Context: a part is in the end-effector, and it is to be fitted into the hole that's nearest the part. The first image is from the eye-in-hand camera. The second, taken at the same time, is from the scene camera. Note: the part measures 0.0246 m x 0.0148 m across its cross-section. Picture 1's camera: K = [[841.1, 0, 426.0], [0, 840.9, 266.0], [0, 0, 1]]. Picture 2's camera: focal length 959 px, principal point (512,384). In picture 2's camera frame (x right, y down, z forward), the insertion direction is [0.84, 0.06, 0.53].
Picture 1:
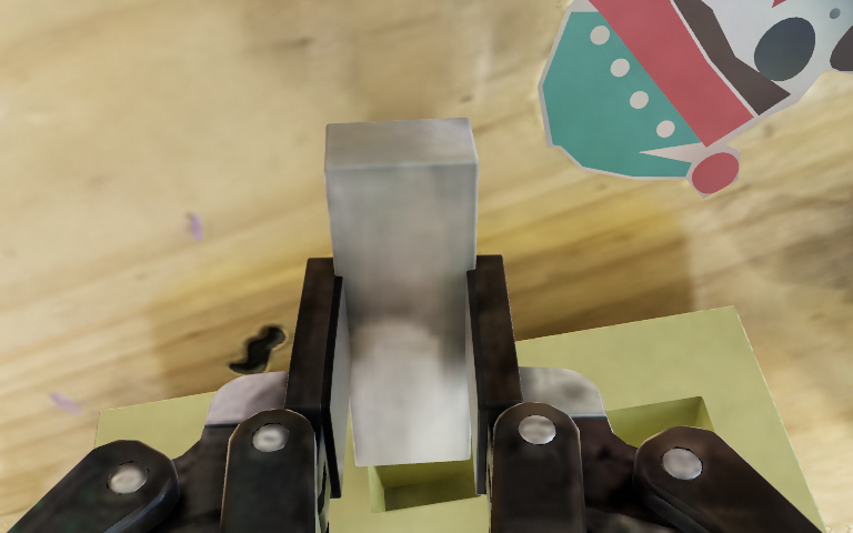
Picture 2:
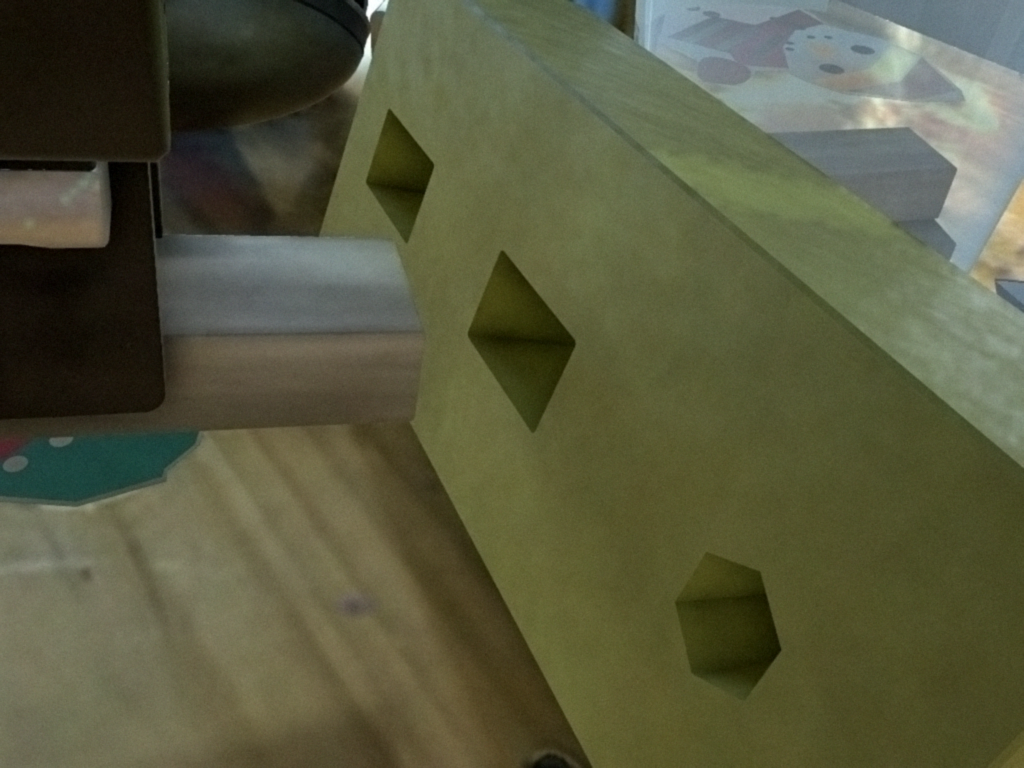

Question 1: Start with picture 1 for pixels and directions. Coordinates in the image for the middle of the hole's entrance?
(422,472)

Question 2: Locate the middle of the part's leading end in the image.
(411,437)

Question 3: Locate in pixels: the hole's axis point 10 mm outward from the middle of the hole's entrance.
(416,454)

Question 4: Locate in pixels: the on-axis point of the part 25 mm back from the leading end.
(408,357)

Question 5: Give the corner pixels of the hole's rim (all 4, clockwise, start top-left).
(366,450), (472,432), (481,496), (371,513)

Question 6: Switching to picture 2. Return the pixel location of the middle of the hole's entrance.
(516,338)

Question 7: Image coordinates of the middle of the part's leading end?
(404,326)

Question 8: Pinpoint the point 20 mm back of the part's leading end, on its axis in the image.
(256,328)

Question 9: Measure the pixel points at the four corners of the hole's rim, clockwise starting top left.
(501,248), (577,342), (533,435), (466,334)

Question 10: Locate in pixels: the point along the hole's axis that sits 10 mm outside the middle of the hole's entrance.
(458,332)

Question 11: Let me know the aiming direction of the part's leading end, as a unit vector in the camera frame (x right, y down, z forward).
[0.95, -0.03, 0.32]

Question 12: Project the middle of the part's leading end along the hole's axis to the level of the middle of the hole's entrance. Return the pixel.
(516,337)

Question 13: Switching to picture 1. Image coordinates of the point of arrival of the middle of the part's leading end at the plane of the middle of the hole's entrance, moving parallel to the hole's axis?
(423,472)

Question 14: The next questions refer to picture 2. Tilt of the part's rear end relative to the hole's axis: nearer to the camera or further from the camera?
further

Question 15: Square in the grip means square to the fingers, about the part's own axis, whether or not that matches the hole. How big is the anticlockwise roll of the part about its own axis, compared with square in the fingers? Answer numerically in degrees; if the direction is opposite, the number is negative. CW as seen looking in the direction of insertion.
2.8

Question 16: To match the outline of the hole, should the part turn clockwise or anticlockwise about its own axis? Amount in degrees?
1.4 degrees anticlockwise

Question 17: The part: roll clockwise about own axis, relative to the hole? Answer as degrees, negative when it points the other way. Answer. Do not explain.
1.4

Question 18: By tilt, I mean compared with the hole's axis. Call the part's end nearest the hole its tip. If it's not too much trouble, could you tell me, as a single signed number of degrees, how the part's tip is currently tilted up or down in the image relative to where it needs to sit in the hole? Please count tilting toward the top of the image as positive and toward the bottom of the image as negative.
+6.2°

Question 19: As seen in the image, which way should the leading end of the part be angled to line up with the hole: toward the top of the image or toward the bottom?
bottom
